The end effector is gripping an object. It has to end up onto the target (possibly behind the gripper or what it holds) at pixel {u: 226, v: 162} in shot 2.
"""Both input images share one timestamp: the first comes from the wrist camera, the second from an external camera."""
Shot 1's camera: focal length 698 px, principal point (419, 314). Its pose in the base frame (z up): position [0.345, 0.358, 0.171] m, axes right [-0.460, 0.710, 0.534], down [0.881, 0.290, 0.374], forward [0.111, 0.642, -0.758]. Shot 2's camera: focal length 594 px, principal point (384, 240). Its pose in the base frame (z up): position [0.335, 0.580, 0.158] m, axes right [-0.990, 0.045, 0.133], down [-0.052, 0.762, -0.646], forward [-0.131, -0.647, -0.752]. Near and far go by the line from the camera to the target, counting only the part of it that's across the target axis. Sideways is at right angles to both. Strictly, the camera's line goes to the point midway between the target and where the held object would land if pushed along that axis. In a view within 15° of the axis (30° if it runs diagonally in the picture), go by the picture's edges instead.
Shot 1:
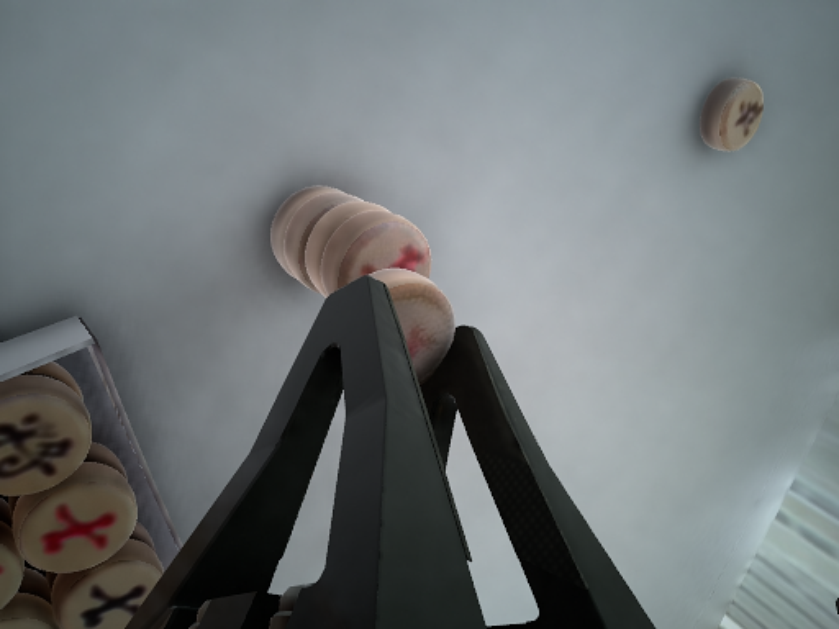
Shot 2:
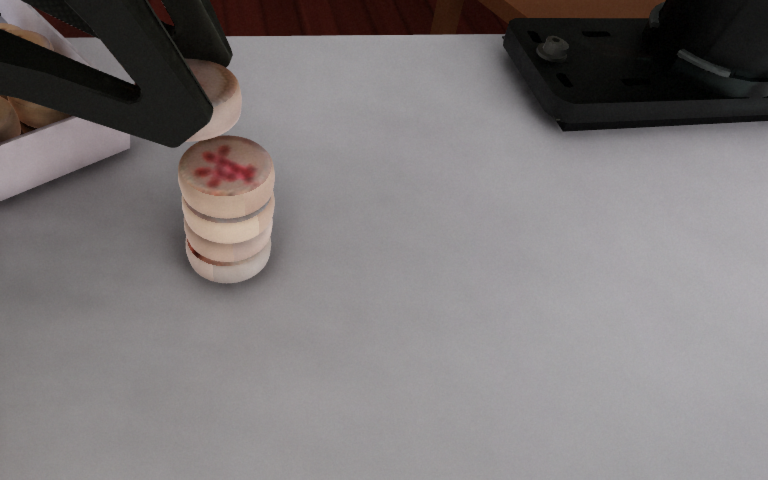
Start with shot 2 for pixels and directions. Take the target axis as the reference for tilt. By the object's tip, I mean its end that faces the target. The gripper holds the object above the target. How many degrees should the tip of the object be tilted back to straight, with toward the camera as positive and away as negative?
-3.4°

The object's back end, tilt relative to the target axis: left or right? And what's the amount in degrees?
left, 0.3 deg

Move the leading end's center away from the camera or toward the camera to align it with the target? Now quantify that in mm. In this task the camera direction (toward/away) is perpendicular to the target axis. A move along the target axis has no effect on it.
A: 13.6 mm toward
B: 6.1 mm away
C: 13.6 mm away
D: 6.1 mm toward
D

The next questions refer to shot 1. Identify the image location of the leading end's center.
(382, 323)

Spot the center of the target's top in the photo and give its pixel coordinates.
(387, 274)

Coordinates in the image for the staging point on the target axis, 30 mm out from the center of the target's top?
(462, 324)

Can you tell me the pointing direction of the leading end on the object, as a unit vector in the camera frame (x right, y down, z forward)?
[-0.48, -0.37, 0.79]

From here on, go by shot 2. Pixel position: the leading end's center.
(191, 114)

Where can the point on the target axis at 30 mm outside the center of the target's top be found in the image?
(217, 70)

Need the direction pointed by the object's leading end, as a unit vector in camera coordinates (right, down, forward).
[-0.11, 0.69, 0.72]

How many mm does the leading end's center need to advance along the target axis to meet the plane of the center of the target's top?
12.4 mm

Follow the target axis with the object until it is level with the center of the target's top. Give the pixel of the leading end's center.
(196, 150)

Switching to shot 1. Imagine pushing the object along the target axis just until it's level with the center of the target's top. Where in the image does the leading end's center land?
(356, 302)

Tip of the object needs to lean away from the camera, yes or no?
No
